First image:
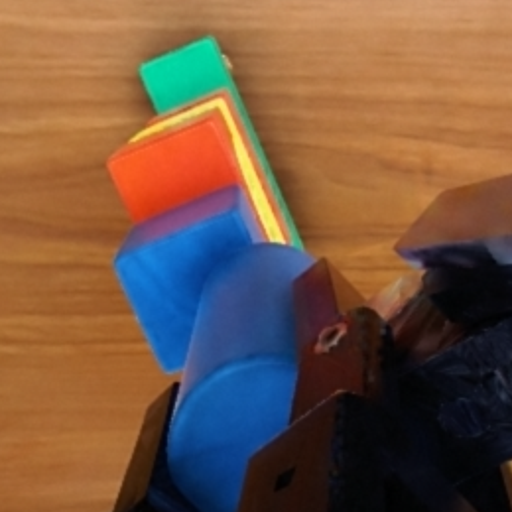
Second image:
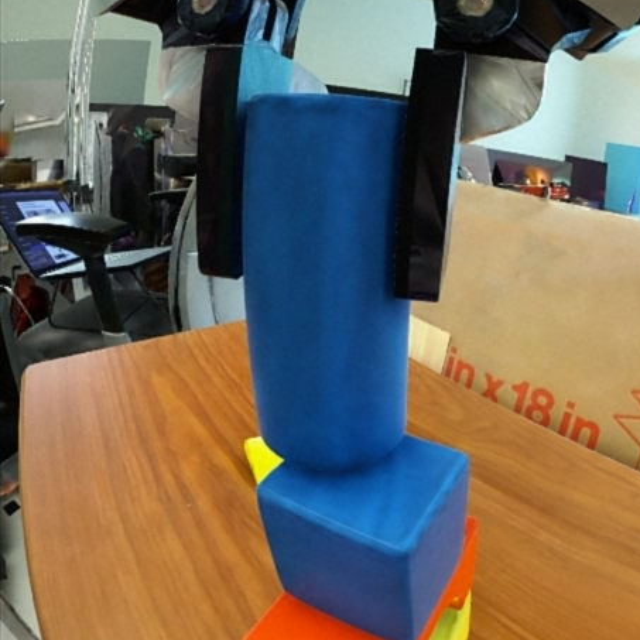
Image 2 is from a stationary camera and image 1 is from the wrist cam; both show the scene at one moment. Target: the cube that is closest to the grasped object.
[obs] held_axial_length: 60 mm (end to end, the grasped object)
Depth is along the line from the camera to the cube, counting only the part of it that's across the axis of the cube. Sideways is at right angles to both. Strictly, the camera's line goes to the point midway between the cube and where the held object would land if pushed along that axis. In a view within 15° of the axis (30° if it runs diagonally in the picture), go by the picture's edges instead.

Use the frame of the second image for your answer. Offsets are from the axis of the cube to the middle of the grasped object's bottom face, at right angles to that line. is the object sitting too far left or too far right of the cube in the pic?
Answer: too far left
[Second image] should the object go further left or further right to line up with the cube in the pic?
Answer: further right
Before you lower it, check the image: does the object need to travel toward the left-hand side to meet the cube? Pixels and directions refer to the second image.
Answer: No
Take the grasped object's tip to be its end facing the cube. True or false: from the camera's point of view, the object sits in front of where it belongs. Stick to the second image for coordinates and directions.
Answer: False
